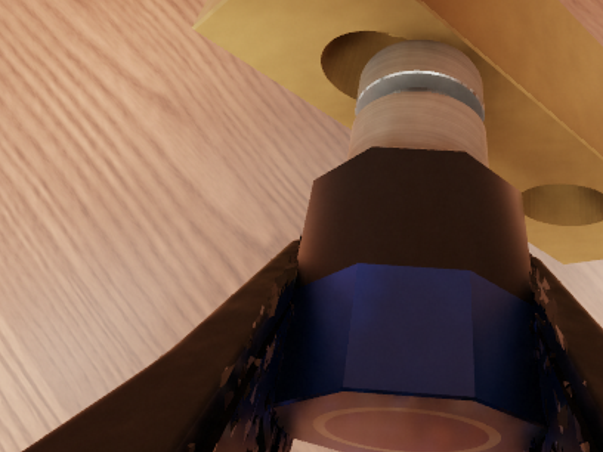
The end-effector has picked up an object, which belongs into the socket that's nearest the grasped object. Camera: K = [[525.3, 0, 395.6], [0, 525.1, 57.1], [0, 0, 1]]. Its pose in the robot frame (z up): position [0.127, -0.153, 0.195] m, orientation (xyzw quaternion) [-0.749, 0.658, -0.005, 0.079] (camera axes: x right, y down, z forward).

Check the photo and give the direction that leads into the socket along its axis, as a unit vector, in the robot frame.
[0.84, 0.00, -0.54]
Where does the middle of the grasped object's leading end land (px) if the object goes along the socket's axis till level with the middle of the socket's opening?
[422, 72]
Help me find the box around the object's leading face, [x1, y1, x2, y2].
[361, 36, 480, 120]
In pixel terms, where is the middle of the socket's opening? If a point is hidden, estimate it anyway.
[380, 72]
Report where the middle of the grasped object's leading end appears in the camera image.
[420, 81]
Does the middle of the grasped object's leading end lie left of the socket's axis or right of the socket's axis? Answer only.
Right
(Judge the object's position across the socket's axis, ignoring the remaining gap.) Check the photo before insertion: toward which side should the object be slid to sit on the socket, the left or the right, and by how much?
The left, 9.1 mm
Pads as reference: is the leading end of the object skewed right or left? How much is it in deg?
Left, 1°
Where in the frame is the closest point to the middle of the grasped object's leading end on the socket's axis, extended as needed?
[378, 81]
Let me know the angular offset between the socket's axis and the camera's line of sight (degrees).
53°
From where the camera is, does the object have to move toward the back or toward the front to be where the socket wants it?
back
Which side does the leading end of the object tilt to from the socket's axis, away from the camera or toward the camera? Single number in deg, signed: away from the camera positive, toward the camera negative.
8
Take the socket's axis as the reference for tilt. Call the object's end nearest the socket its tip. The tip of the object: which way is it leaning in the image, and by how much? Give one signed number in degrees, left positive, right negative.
5°
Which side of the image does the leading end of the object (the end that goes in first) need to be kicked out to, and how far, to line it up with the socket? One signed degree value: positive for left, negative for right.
-5°
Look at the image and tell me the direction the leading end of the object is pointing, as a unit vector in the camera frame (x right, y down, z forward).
[0.06, -0.68, 0.73]
